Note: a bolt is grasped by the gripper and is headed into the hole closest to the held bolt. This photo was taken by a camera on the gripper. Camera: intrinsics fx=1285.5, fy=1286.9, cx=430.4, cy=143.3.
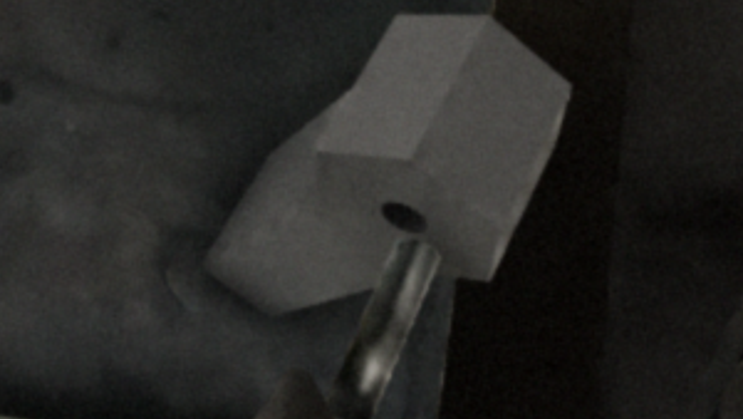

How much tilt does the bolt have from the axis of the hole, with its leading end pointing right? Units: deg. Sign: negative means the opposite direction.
-4
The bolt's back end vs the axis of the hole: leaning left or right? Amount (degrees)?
4° right
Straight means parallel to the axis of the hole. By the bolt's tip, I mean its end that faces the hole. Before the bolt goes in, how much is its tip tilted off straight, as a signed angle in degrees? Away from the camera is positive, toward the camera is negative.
-4°
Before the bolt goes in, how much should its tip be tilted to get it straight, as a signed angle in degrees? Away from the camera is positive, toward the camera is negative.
+4°
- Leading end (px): (419, 248)
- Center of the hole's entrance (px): (404, 218)
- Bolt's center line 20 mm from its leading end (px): (372, 355)
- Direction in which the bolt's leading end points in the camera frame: [0.37, -0.82, 0.44]
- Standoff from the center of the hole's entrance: 0.0040 m
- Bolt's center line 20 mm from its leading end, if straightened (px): (366, 349)
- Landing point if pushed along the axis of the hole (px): (428, 229)
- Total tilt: 6°
